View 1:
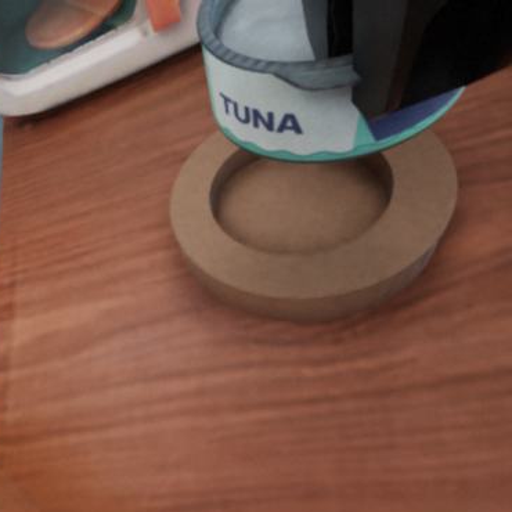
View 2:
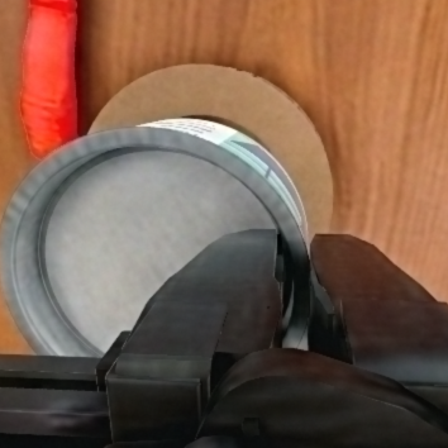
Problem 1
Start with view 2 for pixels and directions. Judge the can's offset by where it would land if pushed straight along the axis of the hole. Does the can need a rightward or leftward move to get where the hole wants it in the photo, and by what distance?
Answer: Leftward, 10.0 mm

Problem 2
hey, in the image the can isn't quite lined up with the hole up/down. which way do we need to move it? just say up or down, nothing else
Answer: down

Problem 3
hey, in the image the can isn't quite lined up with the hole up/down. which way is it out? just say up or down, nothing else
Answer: up

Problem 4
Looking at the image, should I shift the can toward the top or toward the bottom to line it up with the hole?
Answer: Shift it toward the bottom of the image.
